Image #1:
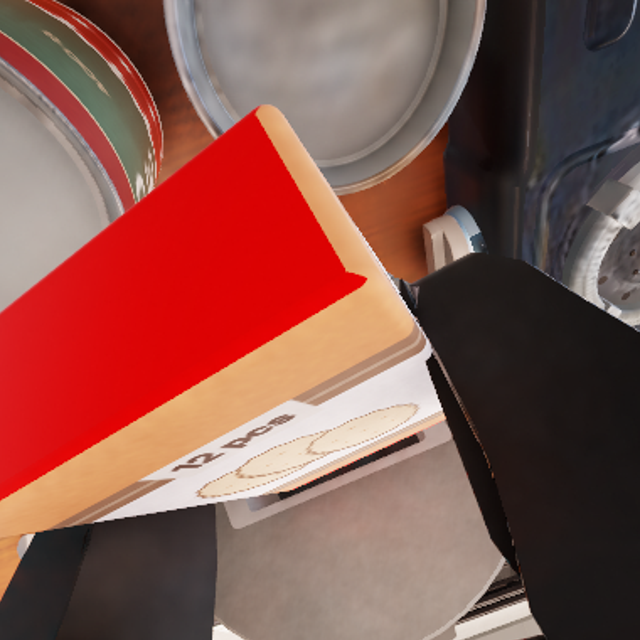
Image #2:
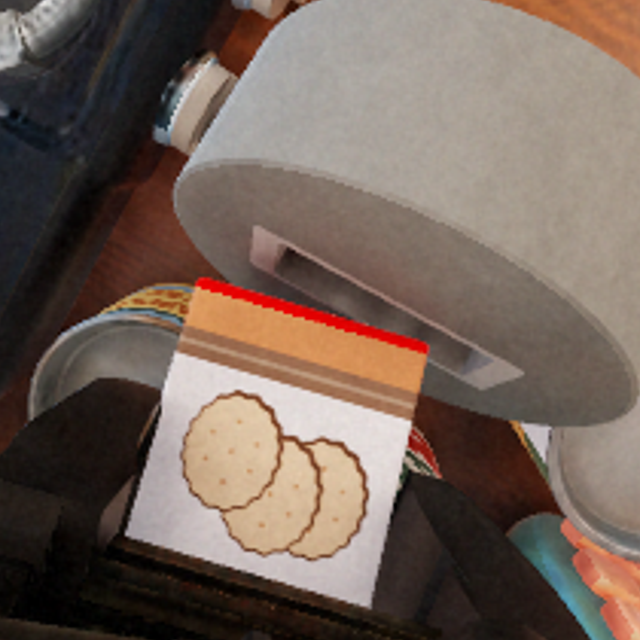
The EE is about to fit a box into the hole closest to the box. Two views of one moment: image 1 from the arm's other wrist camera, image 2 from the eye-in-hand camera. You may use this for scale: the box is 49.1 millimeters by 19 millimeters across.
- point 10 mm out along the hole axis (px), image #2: x=355, y=353
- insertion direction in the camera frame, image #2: [0.48, -0.84, 0.24]

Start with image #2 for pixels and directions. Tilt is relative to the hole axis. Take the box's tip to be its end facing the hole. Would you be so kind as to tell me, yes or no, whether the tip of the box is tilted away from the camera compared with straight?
No

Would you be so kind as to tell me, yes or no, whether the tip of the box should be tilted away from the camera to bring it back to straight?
Yes
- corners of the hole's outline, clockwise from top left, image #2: x=280, y=242, x=500, y=363, x=461, y=376, x=268, y=269
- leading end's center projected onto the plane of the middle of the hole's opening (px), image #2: x=326, y=287
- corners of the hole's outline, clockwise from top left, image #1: x=225, y=443, x=393, y=369, x=426, y=439, x=247, y=515
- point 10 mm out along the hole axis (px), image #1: x=312, y=437
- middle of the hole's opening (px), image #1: x=321, y=441
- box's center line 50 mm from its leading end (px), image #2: x=245, y=558

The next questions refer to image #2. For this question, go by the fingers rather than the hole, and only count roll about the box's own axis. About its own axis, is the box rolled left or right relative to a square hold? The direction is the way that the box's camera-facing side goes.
left
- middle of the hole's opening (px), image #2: x=376, y=313
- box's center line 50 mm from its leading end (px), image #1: x=230, y=383
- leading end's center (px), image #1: x=358, y=416

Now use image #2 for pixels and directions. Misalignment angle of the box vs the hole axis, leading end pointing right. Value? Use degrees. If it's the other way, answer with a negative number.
-13
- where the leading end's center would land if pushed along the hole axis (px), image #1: x=361, y=420
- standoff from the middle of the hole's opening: 8 mm
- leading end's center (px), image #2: x=310, y=317

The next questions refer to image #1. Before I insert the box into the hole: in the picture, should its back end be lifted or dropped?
Lifted
